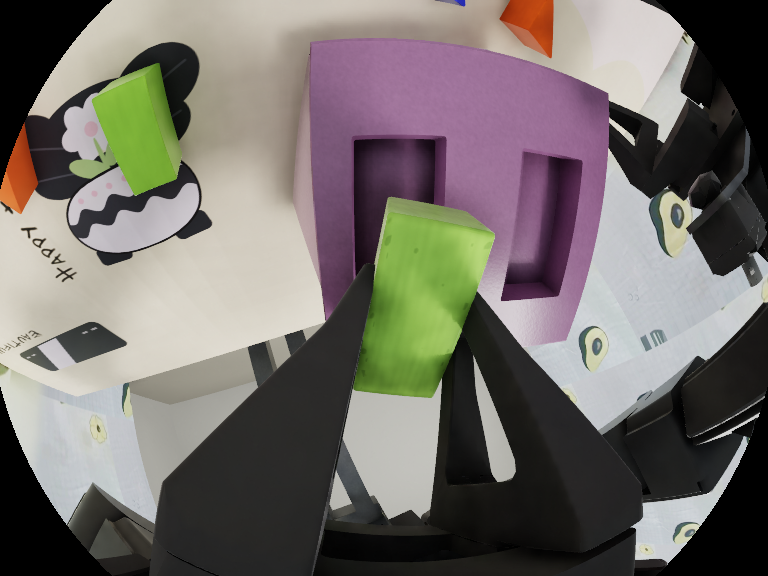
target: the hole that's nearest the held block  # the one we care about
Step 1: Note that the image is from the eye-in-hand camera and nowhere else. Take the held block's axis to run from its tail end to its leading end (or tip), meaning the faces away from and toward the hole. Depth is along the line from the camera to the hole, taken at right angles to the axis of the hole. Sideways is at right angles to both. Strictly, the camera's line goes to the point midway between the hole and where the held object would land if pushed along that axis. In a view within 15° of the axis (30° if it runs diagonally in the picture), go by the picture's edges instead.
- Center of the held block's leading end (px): (408, 283)
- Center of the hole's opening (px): (397, 226)
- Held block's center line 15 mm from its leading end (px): (411, 304)
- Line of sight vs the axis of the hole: 14°
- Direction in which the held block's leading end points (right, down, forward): [0.01, -0.46, 0.89]
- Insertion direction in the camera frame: [-0.06, -0.44, 0.90]
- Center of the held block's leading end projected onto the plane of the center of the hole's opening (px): (405, 275)
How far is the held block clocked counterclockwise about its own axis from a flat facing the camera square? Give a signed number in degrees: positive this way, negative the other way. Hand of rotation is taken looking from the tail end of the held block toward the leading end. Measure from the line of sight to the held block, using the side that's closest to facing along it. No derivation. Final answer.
-20
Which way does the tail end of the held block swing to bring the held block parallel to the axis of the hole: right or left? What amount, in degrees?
4° right
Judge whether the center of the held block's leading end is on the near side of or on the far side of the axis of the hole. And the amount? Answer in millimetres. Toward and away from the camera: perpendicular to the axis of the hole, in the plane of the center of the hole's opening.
19.7 mm to the far side
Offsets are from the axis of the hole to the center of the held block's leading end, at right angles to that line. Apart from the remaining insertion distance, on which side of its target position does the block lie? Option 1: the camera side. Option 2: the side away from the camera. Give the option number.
2
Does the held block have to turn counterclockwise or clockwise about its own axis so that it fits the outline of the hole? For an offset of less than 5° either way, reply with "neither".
Counterclockwise
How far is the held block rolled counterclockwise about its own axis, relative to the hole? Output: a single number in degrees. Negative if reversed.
-10
